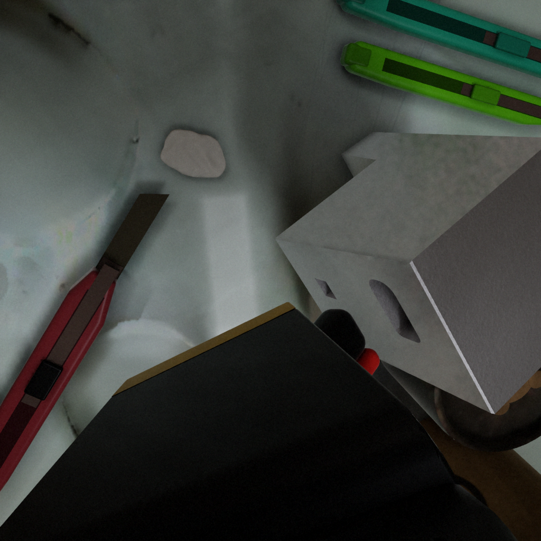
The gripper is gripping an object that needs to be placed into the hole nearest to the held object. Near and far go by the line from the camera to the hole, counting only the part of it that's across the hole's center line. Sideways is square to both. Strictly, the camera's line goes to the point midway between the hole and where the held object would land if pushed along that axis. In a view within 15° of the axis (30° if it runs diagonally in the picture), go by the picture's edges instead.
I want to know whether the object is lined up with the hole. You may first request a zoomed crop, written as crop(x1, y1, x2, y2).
crop(320, 210, 460, 350)
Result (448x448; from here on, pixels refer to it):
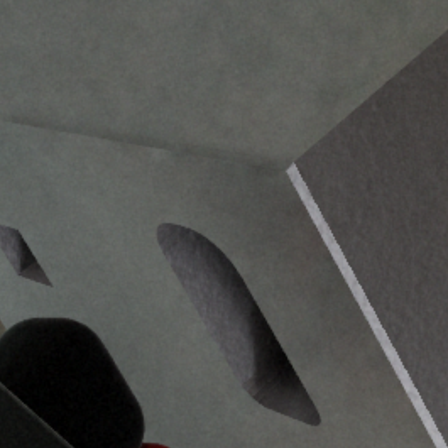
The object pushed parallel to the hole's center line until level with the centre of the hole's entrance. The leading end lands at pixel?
(214, 304)
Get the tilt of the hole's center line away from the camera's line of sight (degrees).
69°
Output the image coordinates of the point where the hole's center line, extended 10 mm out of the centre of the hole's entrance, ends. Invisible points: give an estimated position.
(147, 400)
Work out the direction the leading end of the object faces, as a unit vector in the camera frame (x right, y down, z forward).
[0.60, -0.61, 0.52]
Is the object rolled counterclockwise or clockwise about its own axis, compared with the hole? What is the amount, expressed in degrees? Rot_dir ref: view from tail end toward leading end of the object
clockwise, 1°
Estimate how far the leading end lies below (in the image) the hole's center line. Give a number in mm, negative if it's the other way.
-2.2
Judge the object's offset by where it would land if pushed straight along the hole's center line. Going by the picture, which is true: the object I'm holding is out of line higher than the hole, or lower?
higher
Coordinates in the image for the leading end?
(112, 394)
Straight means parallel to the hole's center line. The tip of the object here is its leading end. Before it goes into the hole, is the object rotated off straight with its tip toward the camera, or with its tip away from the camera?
It's rotated with its tip away from the camera.
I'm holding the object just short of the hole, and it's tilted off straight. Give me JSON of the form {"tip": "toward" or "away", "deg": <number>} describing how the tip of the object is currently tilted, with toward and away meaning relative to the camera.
{"tip": "away", "deg": 16}
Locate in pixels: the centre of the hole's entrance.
(234, 323)
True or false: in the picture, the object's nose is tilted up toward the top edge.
True
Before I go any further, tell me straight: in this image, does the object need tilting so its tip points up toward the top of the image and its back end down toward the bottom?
No
